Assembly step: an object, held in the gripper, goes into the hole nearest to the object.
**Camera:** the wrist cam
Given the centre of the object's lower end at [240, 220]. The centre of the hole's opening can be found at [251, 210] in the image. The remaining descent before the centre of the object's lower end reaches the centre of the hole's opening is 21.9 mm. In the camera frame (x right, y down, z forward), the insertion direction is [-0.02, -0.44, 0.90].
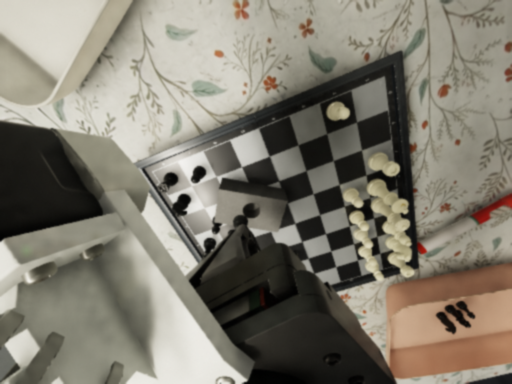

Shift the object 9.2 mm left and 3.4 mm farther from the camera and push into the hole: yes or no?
No. That move goes the wrong way. Move the object 9.2 mm right and 3.4 mm farther from the camera. Then slide it straight in.
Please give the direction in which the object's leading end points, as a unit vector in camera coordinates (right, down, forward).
[-0.02, -0.43, 0.90]
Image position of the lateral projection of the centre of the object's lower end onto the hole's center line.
[251, 224]
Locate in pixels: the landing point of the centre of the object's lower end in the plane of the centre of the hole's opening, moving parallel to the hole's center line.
[241, 207]
